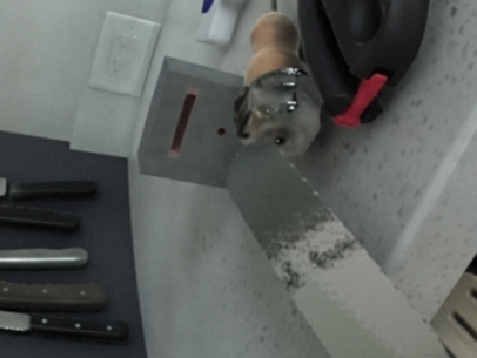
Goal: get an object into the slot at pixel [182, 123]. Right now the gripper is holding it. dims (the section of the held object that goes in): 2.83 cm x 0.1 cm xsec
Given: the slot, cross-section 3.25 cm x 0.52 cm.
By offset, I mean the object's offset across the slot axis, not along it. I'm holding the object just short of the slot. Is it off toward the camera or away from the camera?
It's off toward the camera.
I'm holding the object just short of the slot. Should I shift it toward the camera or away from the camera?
I should shift it away from the camera.
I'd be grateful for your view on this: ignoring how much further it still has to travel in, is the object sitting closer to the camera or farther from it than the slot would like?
closer
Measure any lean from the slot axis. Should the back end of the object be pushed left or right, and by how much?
Left, 4°
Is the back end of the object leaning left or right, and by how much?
Right, 4°
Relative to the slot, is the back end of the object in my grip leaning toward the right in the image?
Yes
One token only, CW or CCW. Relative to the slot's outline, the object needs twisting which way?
CCW
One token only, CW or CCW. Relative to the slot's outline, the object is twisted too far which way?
CW
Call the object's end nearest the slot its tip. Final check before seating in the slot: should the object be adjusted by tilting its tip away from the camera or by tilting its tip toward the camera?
It should be adjusted by tilting its tip 7° away from the camera.
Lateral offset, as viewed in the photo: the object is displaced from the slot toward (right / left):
Right
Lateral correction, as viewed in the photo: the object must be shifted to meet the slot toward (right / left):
Left
